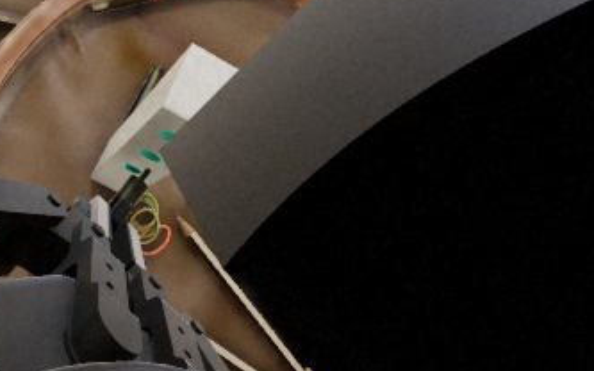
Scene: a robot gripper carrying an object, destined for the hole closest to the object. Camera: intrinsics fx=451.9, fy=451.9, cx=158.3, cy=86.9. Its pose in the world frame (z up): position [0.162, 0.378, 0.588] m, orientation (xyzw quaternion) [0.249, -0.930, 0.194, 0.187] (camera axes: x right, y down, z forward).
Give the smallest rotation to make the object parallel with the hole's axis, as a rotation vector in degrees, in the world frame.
[5, 0, 12]
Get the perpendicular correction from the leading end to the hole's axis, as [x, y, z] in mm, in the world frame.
[1.6, 0.0, -2.3]
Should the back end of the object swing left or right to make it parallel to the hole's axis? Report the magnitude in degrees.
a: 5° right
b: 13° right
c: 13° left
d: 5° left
b
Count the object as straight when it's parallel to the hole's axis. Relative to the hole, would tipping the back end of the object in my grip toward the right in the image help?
Yes
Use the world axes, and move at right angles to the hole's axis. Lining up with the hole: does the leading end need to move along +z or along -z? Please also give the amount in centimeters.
-z, 0.2 cm
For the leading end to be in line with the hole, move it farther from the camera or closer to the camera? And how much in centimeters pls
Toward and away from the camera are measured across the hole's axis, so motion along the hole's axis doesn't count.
Unclear from this view: probably between 0.7 cm closer and 0.4 cm farther. A closer look or another angle would help.
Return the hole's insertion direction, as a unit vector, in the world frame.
[0.00, -1.00, 0.00]
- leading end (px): [149, 168]
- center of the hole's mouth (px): [149, 155]
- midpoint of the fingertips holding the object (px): [99, 236]
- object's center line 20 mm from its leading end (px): [121, 205]
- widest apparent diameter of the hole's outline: 23 px
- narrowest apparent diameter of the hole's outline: 7 px
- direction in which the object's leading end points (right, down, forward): [0.59, -0.69, 0.42]
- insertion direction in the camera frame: [0.39, -0.80, 0.45]
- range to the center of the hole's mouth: 20.5 cm
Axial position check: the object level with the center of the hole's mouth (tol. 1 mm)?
no
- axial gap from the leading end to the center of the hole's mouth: 0.6 cm
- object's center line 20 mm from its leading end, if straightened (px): [130, 210]
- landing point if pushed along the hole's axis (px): [155, 156]
